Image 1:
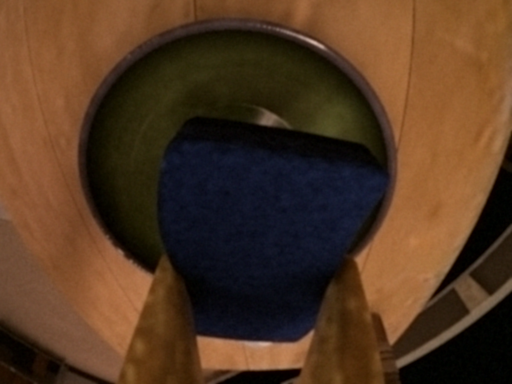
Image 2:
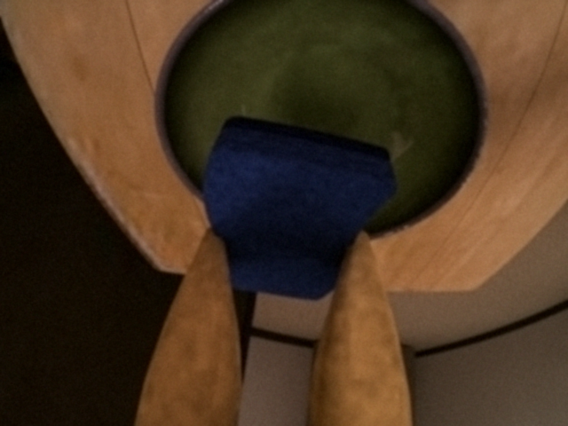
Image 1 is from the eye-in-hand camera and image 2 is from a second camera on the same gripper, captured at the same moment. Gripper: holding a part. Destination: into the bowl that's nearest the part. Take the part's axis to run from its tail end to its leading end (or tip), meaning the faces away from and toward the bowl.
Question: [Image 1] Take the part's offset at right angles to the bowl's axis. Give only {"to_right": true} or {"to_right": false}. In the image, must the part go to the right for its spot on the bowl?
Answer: {"to_right": false}

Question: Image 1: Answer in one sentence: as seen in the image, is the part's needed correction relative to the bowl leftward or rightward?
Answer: Its needed correction is leftward.

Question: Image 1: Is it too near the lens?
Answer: Yes
